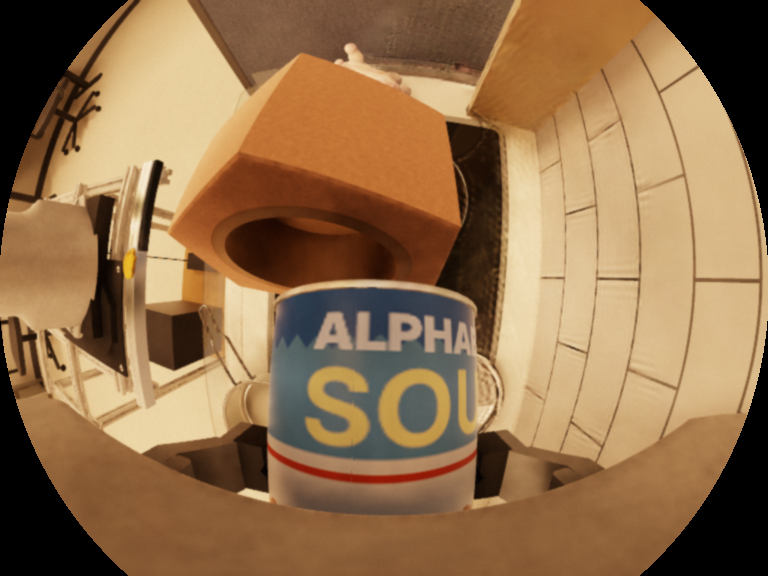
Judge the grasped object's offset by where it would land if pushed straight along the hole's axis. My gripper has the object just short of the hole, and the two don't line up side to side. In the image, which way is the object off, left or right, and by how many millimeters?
Right, 25.8 mm
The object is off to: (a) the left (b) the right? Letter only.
b
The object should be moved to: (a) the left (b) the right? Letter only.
a
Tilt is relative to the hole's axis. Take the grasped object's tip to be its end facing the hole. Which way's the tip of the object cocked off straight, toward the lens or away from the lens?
Away
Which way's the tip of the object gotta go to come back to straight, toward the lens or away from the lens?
Toward
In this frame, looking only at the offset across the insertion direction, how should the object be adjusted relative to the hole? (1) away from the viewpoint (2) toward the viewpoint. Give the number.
1
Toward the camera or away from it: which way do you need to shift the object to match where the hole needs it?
Away
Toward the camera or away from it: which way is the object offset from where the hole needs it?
Toward
